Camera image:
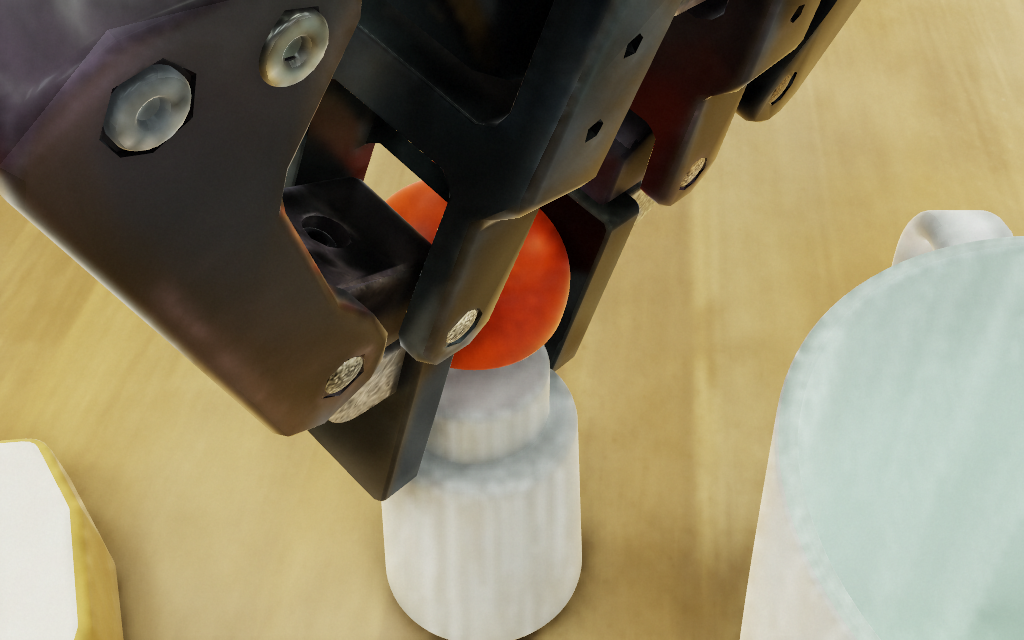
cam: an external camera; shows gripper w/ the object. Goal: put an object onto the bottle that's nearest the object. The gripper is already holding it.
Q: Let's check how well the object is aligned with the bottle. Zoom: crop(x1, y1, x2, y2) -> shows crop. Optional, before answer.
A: crop(320, 140, 650, 470)
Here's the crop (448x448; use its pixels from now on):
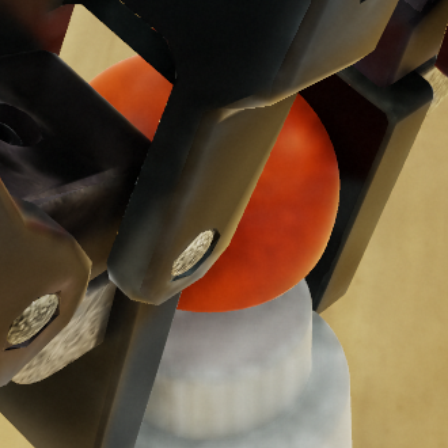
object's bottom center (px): [189, 197]
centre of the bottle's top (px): [209, 300]
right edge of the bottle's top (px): [313, 294]
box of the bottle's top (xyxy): [106, 230, 312, 378]
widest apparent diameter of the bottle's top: 207 px
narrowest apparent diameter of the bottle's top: 148 px
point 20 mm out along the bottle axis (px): [202, 158]
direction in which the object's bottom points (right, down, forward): [-0.22, 0.61, 0.76]
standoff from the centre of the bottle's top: 11.8 mm
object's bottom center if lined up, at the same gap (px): [205, 220]
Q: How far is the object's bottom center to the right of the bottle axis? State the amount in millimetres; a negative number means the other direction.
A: -1.5
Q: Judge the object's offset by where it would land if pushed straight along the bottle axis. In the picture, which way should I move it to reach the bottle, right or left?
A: right
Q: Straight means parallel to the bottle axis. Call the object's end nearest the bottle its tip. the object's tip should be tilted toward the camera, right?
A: yes
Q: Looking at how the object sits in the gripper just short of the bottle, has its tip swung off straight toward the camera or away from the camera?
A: Its tip has swung 8° away from the camera.
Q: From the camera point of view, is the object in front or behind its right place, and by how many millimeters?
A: Behind, 3.6 mm
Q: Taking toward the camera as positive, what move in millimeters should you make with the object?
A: 3.6 mm
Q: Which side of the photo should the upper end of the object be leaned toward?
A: The left.
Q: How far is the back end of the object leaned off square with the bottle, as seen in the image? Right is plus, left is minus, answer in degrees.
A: 13°
